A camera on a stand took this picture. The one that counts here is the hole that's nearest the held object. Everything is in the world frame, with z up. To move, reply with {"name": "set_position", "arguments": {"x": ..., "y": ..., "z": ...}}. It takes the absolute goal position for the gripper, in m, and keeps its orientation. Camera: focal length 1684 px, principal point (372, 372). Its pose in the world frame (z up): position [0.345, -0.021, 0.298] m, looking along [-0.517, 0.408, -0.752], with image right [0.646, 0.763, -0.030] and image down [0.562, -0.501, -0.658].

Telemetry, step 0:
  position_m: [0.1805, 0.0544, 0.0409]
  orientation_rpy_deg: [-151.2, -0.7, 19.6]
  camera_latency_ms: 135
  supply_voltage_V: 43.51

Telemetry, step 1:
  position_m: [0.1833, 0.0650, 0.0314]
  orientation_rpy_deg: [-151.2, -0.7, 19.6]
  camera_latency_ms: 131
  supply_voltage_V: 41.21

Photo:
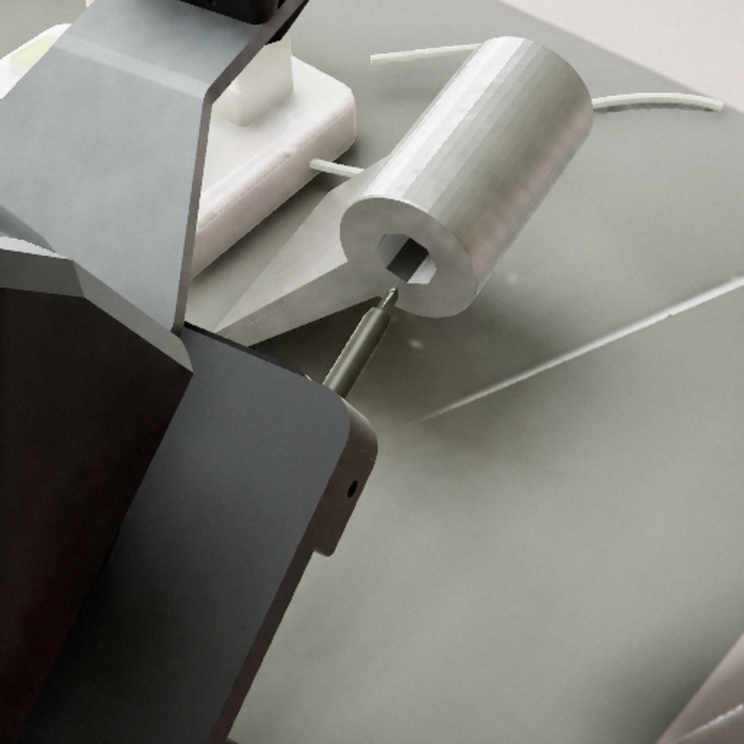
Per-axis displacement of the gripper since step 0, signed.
[0.0028, 0.0106, -0.0095]

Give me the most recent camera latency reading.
131 ms

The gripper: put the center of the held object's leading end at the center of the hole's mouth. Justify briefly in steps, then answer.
Now at [0.1833, 0.0650, 0.0314]
Move by [0.0014, 0.0009, 0.0079]
x: 0.1833 + 0.0014 = 0.1847
y: 0.0650 + 0.0009 = 0.0659
z: 0.0314 + 0.0079 = 0.0393
Answer: {"name": "set_position", "arguments": {"x": 0.1847, "y": 0.0659, "z": 0.0393}}
